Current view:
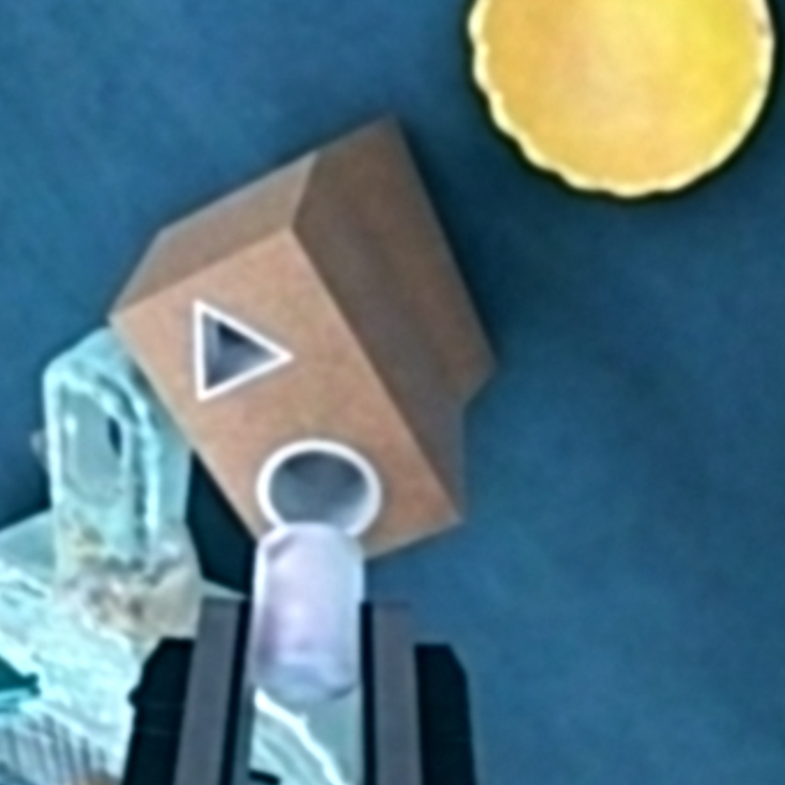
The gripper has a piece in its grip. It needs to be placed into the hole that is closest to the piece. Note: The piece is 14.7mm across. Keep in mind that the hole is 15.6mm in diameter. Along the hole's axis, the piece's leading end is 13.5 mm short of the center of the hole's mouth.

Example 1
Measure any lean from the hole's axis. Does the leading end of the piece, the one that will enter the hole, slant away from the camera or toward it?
toward
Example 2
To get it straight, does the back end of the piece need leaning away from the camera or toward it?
Toward the camera
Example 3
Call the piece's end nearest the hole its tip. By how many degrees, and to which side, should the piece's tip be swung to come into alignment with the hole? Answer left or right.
7 degrees, right
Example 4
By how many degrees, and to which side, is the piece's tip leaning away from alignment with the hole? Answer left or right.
7 degrees, left
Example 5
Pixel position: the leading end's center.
(310, 546)
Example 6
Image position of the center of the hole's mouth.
(318, 493)
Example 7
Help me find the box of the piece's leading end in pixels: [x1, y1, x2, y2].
[258, 518, 362, 572]
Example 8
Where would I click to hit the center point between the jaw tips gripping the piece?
(304, 681)
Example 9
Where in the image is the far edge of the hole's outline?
(311, 534)
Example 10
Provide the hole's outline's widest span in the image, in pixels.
104
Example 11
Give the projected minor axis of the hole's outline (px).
85
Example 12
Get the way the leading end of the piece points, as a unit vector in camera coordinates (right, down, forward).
[0.04, -0.75, 0.66]
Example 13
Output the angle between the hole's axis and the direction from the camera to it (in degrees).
35
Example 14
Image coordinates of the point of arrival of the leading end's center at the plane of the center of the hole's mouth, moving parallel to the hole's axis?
(319, 493)
